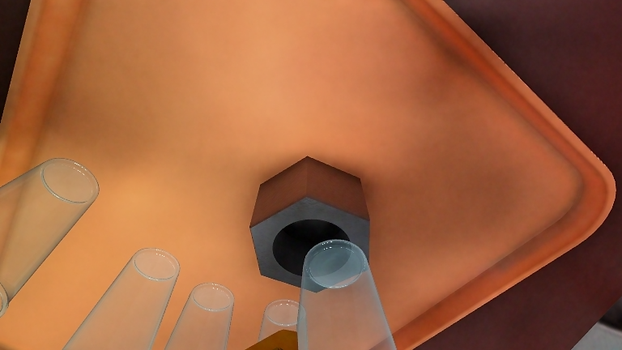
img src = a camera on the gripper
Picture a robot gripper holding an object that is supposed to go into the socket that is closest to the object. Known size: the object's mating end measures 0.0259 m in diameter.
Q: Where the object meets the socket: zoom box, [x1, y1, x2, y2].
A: [190, 130, 410, 350]
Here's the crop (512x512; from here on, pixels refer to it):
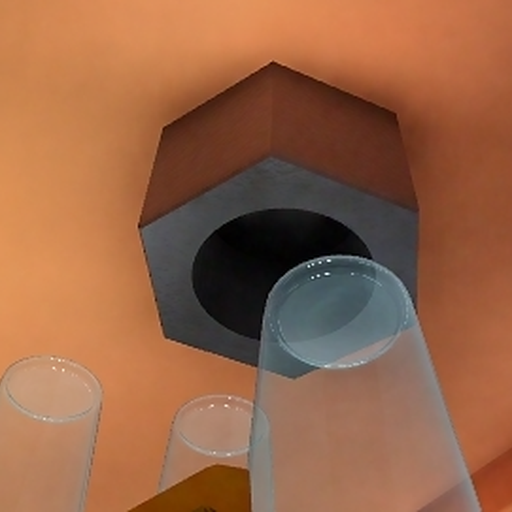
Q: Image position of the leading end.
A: (337, 314)
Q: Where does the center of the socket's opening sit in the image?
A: (283, 279)
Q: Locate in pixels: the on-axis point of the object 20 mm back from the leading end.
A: (348, 416)
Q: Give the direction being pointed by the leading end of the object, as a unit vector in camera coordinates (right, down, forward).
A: [-0.01, -0.44, 0.90]
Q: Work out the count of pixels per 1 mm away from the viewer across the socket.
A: 4.6
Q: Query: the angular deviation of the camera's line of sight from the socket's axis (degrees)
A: 45
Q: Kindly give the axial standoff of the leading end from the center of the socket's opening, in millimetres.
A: 2
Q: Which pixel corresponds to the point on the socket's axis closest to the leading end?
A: (283, 290)
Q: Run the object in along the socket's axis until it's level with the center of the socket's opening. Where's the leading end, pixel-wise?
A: (337, 303)
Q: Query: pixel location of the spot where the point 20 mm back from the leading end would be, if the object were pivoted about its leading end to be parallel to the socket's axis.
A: (346, 425)
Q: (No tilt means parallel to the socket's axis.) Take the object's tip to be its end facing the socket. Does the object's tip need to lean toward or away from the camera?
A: It needs to lean toward the camera.
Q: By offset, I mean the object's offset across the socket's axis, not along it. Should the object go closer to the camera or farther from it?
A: Closer
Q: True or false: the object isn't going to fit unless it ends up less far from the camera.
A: True
